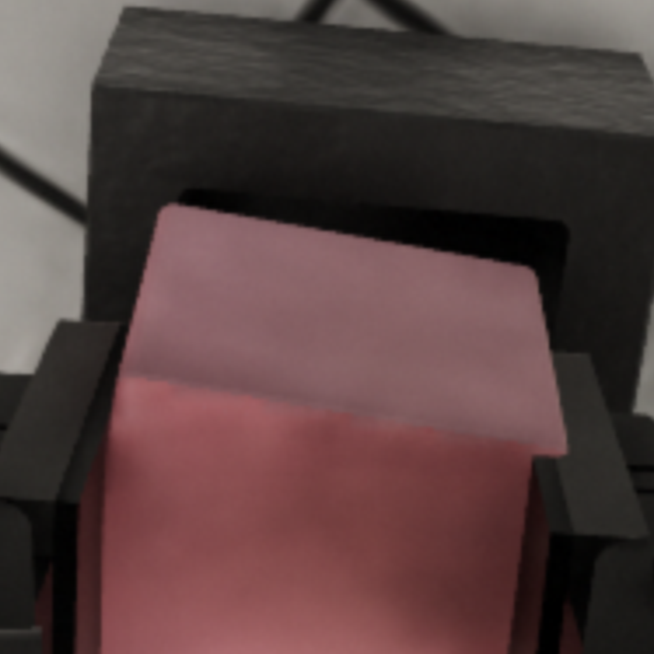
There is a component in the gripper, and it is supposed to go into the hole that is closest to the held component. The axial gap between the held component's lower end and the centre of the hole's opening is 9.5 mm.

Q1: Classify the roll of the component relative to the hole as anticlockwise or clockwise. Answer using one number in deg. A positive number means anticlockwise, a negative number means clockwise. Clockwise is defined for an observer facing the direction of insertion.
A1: -5
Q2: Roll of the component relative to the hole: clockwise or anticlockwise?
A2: Clockwise
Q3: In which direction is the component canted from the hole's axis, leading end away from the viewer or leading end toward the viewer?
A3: Toward
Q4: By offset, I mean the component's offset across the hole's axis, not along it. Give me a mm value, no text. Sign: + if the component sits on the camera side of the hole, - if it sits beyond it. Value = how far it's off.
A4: 3.0
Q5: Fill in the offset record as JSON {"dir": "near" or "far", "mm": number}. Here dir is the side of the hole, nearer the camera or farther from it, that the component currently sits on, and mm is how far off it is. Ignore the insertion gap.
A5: {"dir": "near", "mm": 3.0}
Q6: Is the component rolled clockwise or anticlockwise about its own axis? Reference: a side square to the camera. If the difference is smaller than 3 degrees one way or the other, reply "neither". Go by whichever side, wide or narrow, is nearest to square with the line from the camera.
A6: Clockwise
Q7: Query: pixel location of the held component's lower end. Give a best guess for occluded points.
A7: [318, 392]
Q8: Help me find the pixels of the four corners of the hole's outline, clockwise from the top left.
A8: [178, 186], [571, 221], [522, 551], [157, 521]
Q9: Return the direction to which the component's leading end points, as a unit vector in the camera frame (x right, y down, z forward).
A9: [0.00, -0.42, 0.91]
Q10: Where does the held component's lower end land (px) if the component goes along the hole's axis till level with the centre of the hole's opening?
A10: [320, 347]
